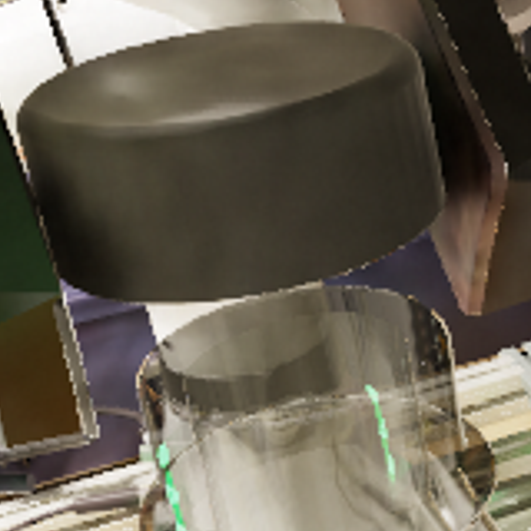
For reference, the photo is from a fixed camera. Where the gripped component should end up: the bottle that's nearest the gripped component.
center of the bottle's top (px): (290,343)
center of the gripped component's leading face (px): (255,225)
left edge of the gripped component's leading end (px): (54,263)
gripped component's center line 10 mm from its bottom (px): (227,104)
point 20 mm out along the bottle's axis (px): (239,103)
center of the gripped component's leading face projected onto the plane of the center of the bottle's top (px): (278,330)
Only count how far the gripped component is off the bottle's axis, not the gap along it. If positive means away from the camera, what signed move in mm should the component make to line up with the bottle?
-3 mm
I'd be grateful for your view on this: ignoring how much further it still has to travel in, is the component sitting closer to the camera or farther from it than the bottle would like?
farther
